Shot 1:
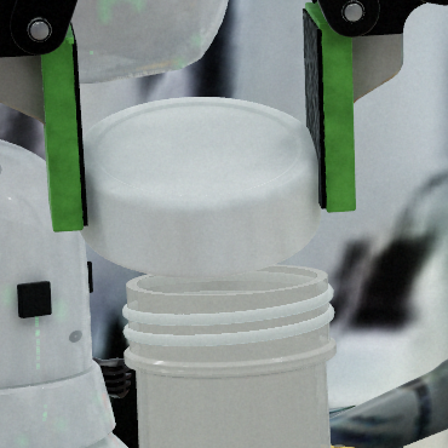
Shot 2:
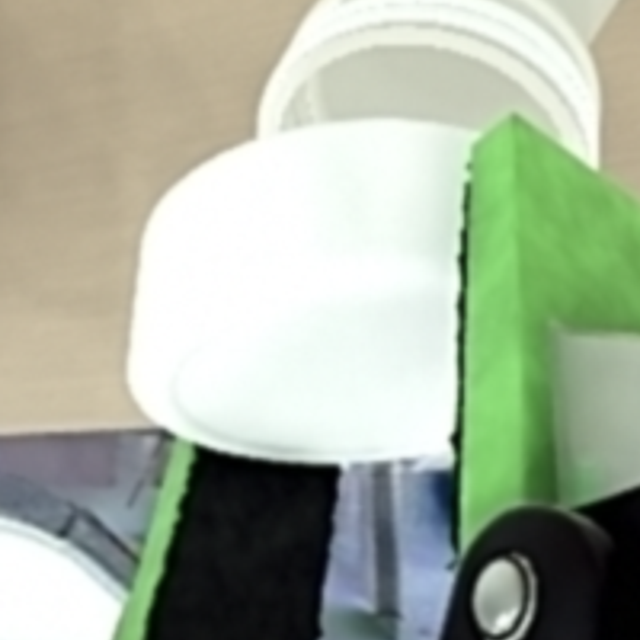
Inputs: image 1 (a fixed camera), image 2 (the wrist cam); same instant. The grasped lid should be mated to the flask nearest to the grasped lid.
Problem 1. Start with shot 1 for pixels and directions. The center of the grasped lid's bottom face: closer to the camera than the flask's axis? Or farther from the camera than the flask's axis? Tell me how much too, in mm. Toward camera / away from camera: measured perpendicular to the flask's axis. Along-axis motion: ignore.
0.9 mm farther

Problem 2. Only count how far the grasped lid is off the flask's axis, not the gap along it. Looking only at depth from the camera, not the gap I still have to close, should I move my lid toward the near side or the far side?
Toward the near side.

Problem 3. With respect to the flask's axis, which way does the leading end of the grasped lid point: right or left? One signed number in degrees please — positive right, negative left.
-1.3

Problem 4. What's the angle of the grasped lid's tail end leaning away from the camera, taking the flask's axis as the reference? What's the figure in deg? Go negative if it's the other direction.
-21.1

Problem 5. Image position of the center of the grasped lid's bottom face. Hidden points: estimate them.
[199, 220]

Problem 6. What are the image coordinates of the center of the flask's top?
[225, 279]

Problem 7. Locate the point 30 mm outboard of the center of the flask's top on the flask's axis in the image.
[219, 146]

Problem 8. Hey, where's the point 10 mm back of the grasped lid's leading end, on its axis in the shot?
[198, 181]

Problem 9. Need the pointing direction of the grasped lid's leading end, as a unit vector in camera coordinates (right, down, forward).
[-0.01, 0.86, 0.51]

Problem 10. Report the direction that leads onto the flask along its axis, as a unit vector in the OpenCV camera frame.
[0.04, 0.99, 0.17]

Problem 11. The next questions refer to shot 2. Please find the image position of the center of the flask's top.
[417, 173]

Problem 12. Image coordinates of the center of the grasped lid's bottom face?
[365, 253]

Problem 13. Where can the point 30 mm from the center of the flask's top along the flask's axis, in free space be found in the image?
[368, 343]

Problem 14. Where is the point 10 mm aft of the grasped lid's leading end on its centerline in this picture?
[370, 323]

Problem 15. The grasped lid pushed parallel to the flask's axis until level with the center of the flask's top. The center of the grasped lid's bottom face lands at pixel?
[387, 186]

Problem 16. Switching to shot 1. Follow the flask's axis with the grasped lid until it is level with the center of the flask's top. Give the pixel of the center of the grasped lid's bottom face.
[202, 279]

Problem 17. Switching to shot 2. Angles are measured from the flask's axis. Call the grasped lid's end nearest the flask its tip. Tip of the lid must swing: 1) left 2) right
2

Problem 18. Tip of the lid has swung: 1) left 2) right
1

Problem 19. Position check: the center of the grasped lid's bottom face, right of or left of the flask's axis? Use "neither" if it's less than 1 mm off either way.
Left

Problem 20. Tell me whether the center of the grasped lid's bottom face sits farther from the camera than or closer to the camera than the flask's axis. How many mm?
4.0 mm farther
